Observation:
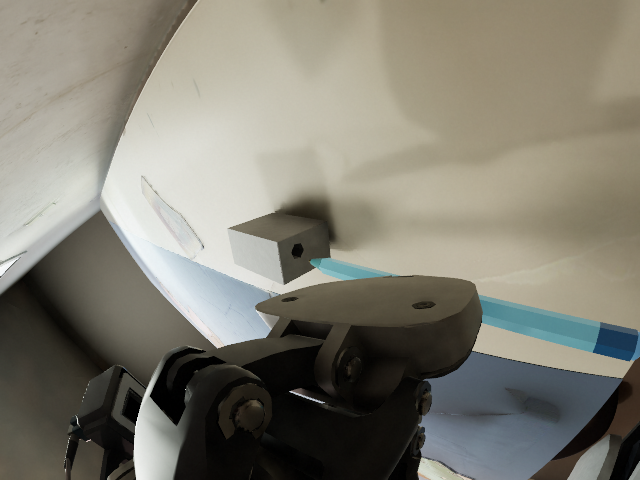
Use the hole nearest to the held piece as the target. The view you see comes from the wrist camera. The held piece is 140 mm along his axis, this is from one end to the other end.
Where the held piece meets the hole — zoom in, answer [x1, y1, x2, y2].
[250, 200, 360, 310]
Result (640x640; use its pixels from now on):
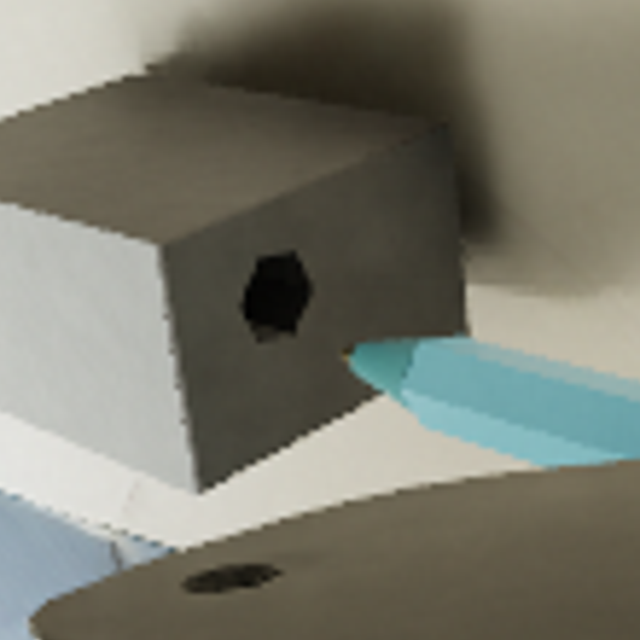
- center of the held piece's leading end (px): (342, 352)
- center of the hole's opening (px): (276, 297)
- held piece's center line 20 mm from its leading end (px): (487, 394)
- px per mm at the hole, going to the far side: 7.7
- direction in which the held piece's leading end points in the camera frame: [-0.59, -0.11, 0.80]
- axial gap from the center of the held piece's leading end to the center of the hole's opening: 11.4 mm
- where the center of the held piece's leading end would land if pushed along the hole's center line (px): (254, 325)
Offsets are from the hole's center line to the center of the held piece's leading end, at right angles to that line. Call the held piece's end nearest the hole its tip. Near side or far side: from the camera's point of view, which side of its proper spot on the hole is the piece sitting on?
Near side
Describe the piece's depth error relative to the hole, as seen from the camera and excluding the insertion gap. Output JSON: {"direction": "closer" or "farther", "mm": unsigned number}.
{"direction": "closer", "mm": 1.8}
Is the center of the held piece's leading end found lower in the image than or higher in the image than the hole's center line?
lower
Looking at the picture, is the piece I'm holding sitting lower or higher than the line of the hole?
lower
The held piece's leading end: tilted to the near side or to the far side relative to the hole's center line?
far side
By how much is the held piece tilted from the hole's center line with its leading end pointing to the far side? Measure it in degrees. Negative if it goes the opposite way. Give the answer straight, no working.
11.8
